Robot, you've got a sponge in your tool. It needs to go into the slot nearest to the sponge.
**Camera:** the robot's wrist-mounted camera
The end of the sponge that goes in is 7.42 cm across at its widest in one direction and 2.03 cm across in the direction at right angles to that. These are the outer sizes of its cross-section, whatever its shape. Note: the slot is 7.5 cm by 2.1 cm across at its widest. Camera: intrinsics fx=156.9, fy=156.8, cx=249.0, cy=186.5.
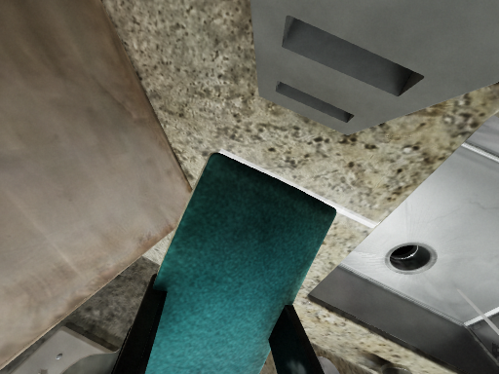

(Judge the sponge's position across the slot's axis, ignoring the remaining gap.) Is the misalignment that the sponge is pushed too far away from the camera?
No

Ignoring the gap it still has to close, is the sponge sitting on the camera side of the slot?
Yes

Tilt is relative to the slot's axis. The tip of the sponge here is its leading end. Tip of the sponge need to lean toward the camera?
Yes

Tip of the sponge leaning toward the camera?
No

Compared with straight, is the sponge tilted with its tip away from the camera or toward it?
It's tilted with its tip away from the camera.

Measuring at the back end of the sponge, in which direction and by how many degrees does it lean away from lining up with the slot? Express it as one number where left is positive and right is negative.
-2°

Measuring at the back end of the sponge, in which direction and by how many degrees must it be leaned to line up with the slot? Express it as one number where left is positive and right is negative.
+2°

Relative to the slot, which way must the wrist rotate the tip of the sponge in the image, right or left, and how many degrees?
Right, 2 degrees
